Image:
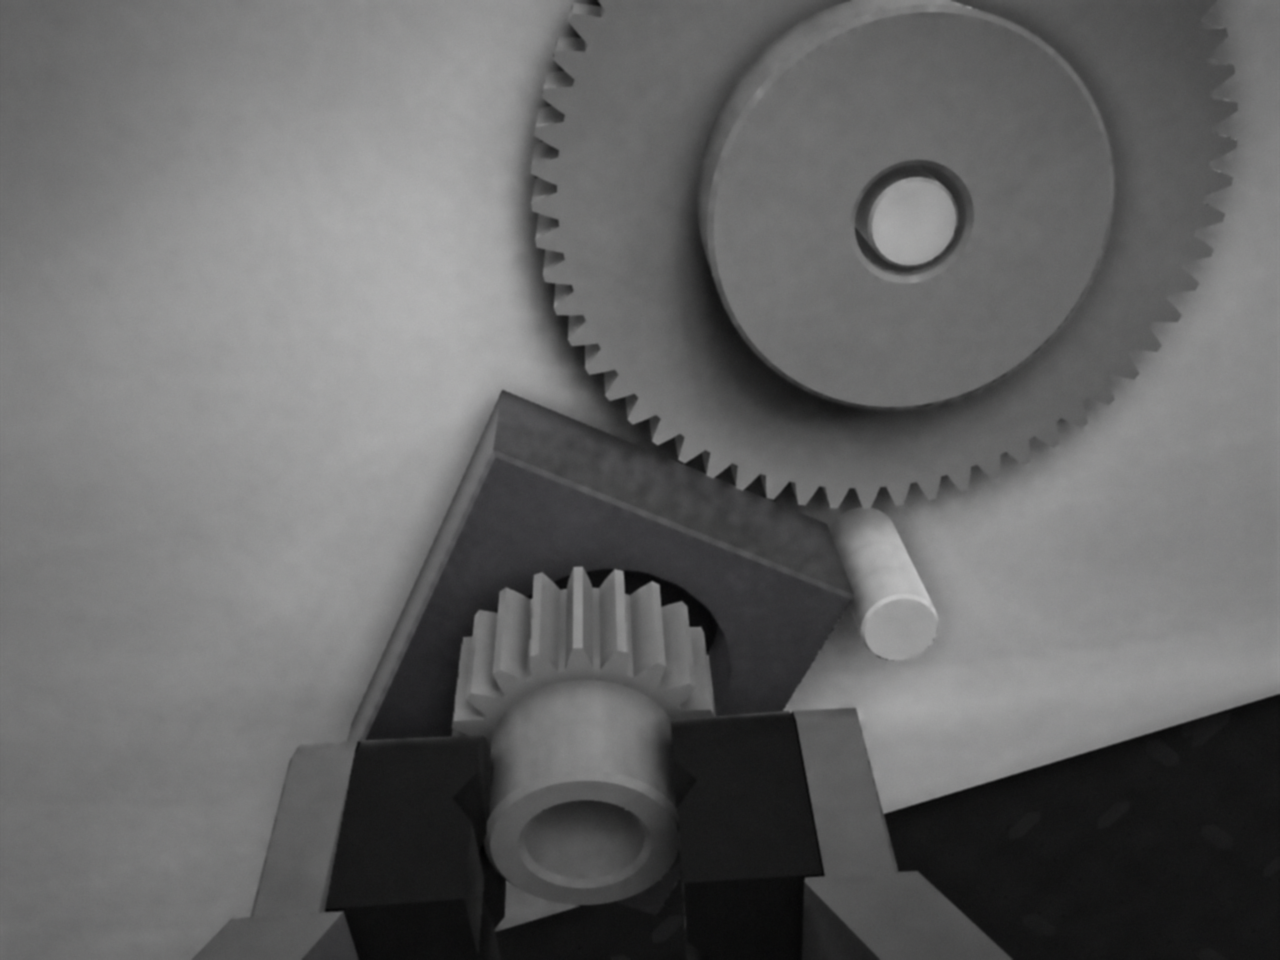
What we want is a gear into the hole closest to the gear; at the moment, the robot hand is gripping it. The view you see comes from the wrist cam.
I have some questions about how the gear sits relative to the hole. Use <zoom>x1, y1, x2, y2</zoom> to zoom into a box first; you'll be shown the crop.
<zoom>330, 310, 930, 910</zoom>
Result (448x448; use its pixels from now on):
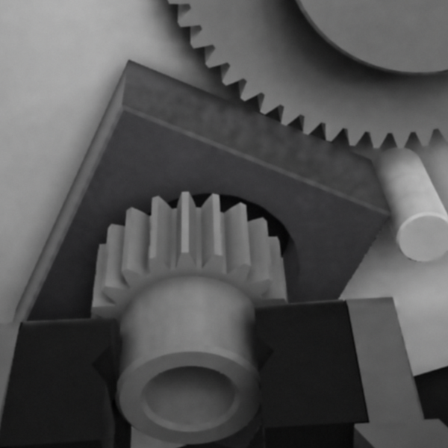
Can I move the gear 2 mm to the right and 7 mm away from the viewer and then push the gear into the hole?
Not yet. Tilt the gear's back end 9° toward the viewer, pivoting on its leading end. Then make that move, and slide it straight in.
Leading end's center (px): [190, 264]
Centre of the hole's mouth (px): [209, 272]
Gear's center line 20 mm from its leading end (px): [190, 395]
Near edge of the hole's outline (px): [207, 193]
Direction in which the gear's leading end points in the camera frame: [-0.04, -0.57, 0.82]
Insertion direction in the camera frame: [-0.04, -0.43, 0.90]
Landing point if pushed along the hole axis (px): [189, 227]
